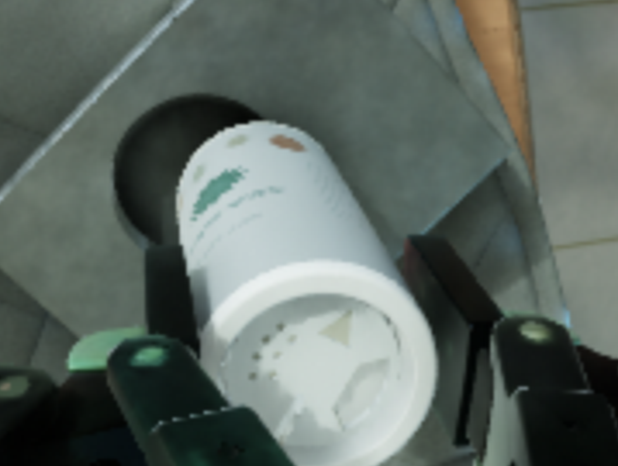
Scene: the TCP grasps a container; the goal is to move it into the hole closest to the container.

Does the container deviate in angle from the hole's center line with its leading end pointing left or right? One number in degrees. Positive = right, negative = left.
-1

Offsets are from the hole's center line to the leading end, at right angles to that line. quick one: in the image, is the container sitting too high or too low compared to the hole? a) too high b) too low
b

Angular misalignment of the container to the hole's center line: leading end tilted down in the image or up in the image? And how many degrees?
up, 5°
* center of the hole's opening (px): (200, 184)
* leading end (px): (260, 201)
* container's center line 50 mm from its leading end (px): (286, 285)
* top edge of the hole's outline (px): (202, 94)
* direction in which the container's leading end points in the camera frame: [0.02, -0.49, 0.87]
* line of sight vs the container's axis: 20°

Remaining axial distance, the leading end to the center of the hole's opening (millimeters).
Unclear when looking along the axis: about 0 to 23 mm. A look from the side would help.
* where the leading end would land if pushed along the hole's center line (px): (259, 198)
